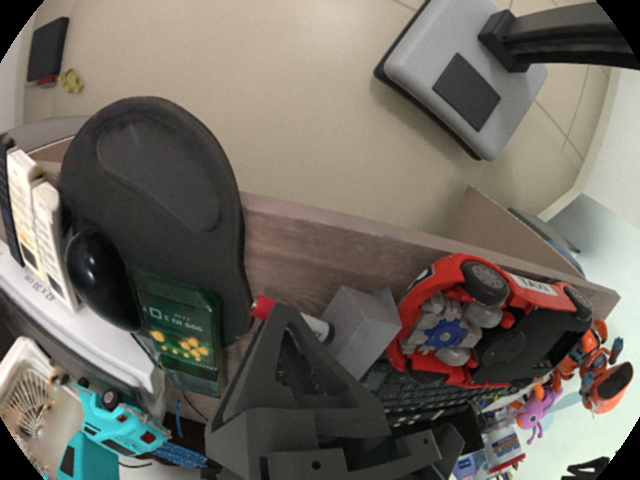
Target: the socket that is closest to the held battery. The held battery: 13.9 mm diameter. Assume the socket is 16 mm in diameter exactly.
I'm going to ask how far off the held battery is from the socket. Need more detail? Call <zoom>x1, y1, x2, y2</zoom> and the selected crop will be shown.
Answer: <zoom>260, 300, 360, 400</zoom>
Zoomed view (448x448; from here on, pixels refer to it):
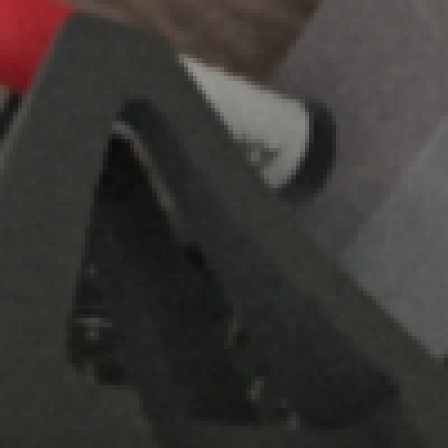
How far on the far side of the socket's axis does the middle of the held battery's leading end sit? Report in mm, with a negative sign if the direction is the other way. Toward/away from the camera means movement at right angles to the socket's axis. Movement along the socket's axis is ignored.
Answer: -0.3
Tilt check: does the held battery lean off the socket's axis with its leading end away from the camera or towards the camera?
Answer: Towards
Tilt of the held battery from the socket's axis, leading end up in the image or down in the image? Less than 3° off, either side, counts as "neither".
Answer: Down
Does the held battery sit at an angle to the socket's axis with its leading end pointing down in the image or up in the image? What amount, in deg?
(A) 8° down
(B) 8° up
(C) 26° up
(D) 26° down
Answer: A
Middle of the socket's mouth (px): (302, 151)
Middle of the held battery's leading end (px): (284, 147)
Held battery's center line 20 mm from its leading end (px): (164, 100)
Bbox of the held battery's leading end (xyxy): [257, 103, 312, 192]
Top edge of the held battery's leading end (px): (300, 103)
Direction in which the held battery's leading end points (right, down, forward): [0.83, 0.47, 0.30]
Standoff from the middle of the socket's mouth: 3.5 mm
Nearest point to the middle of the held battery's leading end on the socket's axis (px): (282, 147)
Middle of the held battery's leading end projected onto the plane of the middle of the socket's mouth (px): (303, 151)
